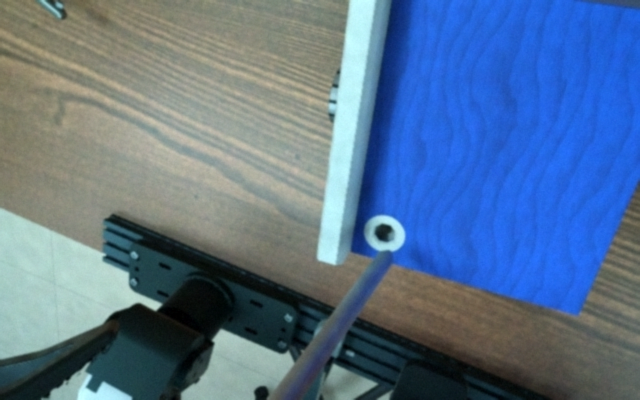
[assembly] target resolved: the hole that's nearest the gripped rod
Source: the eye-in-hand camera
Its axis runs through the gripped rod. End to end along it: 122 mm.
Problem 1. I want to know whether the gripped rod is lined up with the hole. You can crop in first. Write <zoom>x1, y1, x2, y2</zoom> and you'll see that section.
<zoom>330, 200, 440, 310</zoom>
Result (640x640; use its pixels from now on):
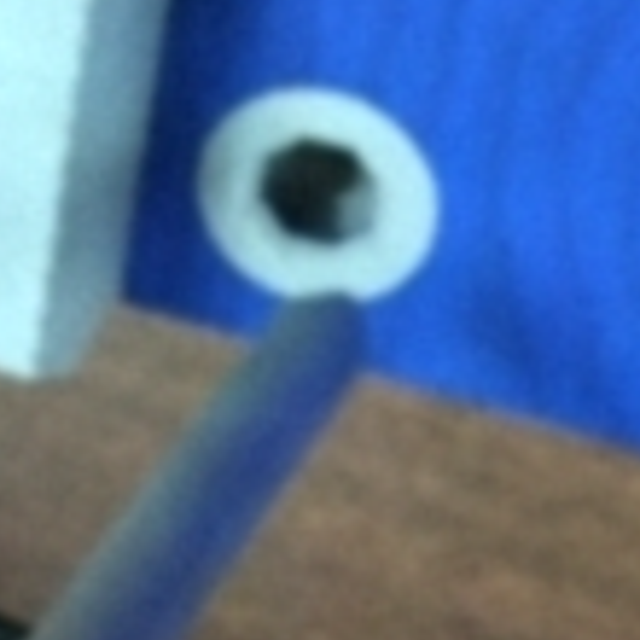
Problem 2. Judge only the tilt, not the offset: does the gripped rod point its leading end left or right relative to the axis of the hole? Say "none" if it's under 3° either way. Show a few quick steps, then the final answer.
Leading end at (343,309)
30 mm back along its center line: (198,512)
If it were straight, that would be at (244,549)
The difference has a component of 56.4 px left
At about 16.22 px/mm, that's 56.4 / 16.22 = 3.5 mm
Its rear end leans asin(3.5 / 30) = 7° that way, so its leading end points right
Answer: Right
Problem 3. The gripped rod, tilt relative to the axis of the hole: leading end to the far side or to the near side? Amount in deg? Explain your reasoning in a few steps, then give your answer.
If it were straight, the gripped rod would be seen about 33° from end-on
It's seen about 31° from end-on
Its rear end leans 33 - 31 = 2° to the near side, so its leading end points to the far side
Answer: Far side, 2°
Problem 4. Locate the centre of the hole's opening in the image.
(315,198)
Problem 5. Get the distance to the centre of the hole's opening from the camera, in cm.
22.1 cm
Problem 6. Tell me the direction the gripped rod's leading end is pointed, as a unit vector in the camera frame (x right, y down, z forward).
[0.42, -0.33, 0.85]
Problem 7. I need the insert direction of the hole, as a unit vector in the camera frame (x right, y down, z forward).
[0.32, -0.41, 0.85]
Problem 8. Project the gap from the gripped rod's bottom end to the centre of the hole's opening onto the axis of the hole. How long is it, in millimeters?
11.8 mm
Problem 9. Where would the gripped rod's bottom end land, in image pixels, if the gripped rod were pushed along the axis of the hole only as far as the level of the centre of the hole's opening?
(375,230)
